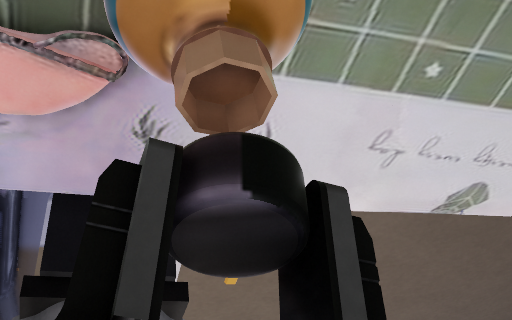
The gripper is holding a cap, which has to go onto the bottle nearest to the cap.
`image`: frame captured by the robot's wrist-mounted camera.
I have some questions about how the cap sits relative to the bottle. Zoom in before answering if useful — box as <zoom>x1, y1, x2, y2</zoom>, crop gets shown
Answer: <zoom>60, 10, 330, 280</zoom>
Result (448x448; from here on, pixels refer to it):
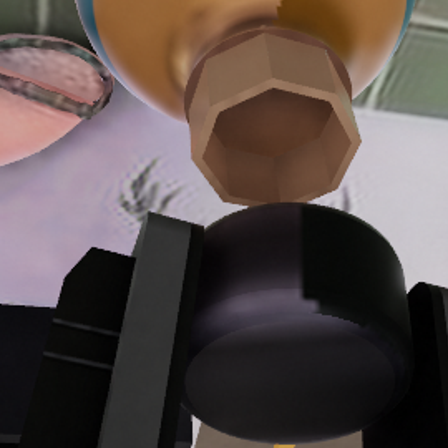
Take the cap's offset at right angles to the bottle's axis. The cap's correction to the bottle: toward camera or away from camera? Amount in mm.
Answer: Toward camera, 5.1 mm.
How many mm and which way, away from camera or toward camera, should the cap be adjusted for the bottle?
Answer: 5.1 mm toward the camera.
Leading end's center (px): (290, 276)
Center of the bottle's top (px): (276, 150)
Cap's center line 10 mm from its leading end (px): (290, 335)
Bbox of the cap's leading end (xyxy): [178, 194, 400, 343]
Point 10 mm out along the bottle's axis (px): (284, 196)
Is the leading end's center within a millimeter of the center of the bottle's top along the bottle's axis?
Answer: No
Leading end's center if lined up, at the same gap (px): (292, 248)
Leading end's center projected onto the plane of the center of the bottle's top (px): (275, 177)
